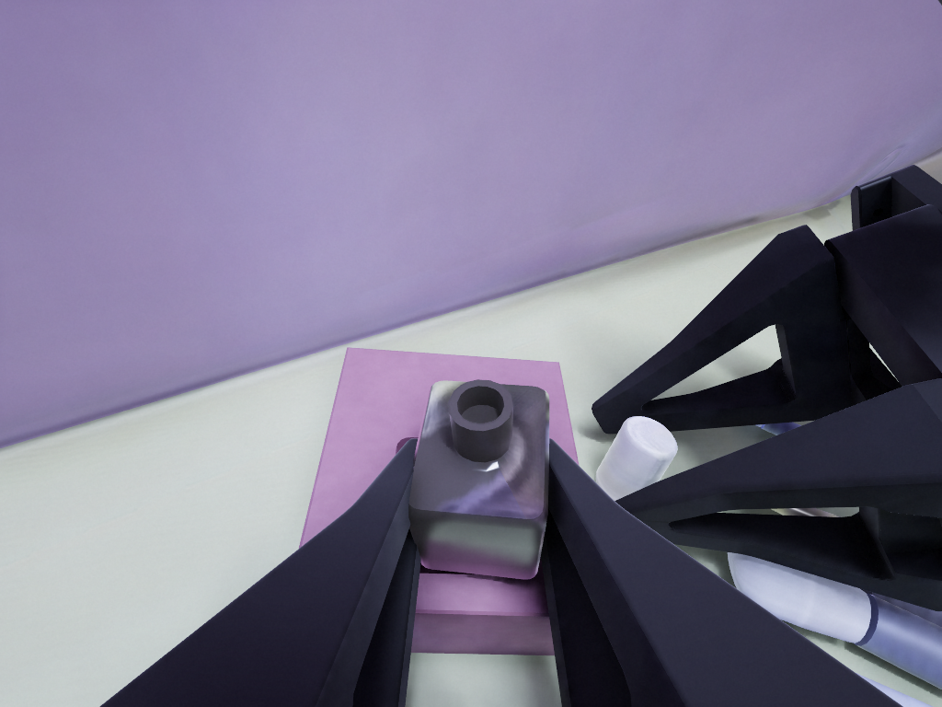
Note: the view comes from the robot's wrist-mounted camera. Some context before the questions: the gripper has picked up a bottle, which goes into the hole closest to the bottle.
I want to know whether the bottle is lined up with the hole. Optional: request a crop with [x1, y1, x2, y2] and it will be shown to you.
[260, 280, 650, 670]
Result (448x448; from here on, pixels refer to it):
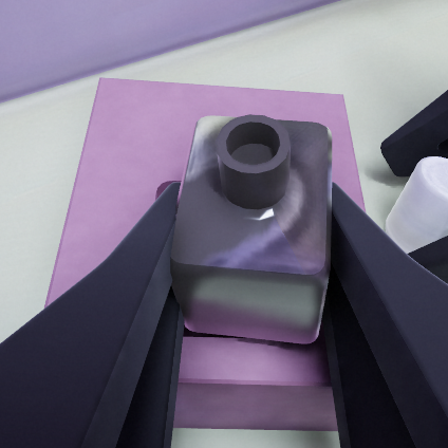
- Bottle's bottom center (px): [257, 262]
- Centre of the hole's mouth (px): [221, 252]
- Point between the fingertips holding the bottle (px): [252, 206]
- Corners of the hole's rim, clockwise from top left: [157, 179], [285, 186], [297, 340], [139, 335]
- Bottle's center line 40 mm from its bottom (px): [261, 147]
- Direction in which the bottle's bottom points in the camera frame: [0.00, 0.68, 0.73]
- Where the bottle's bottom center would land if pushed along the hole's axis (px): [255, 269]
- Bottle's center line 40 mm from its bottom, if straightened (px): [289, 139]
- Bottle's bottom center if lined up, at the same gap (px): [222, 244]

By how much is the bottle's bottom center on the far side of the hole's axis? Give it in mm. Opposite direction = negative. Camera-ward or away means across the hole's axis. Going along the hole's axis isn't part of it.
-2.2

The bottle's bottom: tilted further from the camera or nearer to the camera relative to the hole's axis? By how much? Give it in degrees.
Further, 4°

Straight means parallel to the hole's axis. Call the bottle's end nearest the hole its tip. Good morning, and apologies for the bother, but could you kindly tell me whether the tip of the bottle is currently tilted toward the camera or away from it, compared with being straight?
Away

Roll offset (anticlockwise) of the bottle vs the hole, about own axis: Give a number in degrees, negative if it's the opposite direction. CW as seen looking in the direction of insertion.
-7

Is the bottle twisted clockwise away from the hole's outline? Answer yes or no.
Yes

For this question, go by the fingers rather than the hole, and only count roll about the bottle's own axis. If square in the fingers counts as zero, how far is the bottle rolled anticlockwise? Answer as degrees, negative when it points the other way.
-7

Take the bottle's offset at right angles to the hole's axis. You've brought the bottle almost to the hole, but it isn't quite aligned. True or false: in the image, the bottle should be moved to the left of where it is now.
True

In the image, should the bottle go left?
Yes

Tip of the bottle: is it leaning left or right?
Right.

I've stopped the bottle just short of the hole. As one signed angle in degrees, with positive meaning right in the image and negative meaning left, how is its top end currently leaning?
-6°
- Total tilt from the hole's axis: 7°
